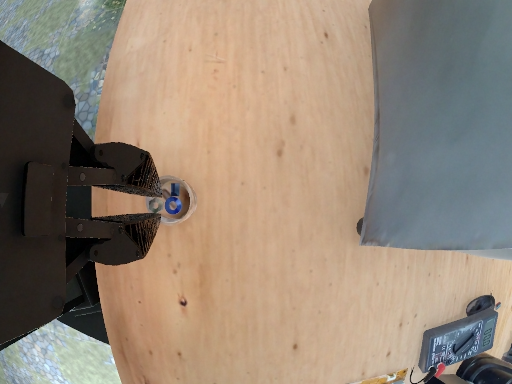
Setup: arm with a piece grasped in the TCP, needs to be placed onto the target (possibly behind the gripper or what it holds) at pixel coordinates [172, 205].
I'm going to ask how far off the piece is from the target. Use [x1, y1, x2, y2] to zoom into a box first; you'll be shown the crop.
[130, 150, 230, 250]
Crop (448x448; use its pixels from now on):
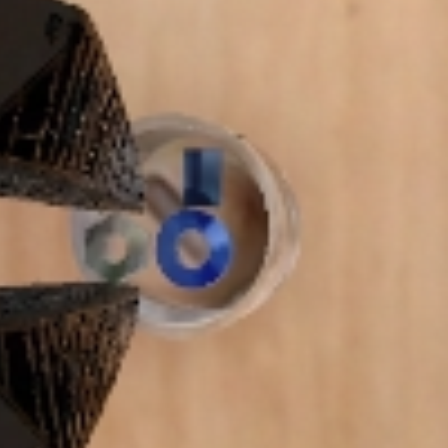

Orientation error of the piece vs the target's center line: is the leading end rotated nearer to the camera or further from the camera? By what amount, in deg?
Hard to tell from this view: probably between 15° nearer and 29° further. I'd look again from closer, or from another side.

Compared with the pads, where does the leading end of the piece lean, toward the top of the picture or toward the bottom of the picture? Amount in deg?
Unclear from this view: somewhere between 5° up and 34° down. A closer look or another angle would help.

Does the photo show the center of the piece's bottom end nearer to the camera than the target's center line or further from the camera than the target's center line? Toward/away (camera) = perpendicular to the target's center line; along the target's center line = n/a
further

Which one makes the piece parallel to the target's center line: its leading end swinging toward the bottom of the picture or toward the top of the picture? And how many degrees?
Can't tell exactly from this view: probably between 7° up and 35° down. A closer look or another angle would help.
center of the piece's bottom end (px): (121, 248)
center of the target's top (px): (191, 249)
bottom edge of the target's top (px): (190, 288)
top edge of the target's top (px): (192, 209)
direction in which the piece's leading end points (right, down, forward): [-0.07, 0.06, 1.00]

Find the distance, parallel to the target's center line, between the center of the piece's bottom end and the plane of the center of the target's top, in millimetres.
Unclear at this size: probably 11 to 34 mm. A closer look would settle it.
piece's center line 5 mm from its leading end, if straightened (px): (113, 248)
